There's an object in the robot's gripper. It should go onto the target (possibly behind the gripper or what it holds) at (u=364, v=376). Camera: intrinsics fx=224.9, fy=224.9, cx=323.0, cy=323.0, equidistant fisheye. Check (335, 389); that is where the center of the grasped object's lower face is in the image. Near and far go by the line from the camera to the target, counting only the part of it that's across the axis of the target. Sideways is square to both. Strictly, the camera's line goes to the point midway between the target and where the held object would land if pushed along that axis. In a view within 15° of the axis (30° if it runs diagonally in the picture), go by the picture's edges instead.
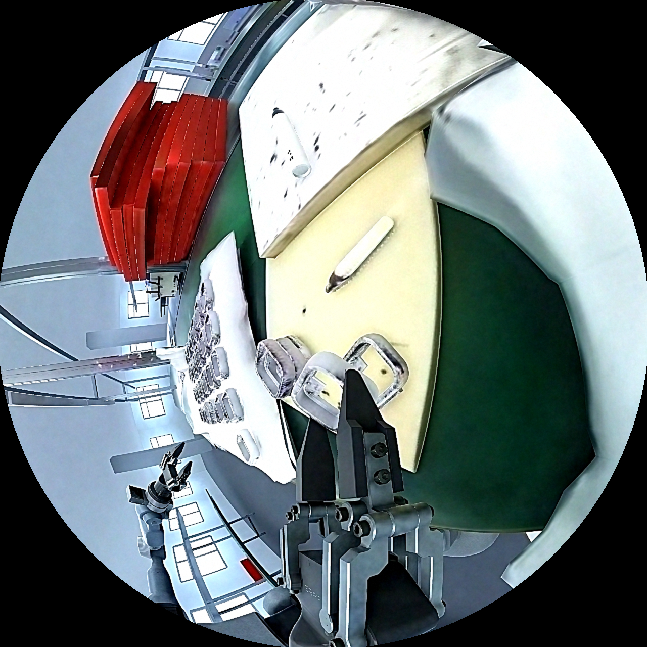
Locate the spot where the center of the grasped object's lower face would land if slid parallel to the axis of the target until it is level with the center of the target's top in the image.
(362, 378)

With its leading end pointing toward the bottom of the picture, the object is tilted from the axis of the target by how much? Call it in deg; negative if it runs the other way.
-26.0

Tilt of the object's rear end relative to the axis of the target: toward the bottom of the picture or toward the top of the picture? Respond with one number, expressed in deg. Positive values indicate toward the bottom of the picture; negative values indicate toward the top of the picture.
+26.0

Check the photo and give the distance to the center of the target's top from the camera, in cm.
15.0 cm

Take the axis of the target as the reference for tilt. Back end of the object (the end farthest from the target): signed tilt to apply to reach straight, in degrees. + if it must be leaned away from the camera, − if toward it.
2.1°

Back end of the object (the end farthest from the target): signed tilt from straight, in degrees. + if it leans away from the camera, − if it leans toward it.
-2.1°

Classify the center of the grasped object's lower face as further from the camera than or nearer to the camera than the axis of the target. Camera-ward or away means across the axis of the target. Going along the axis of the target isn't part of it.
further

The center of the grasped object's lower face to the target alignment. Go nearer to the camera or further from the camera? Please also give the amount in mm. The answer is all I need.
2.1 mm nearer
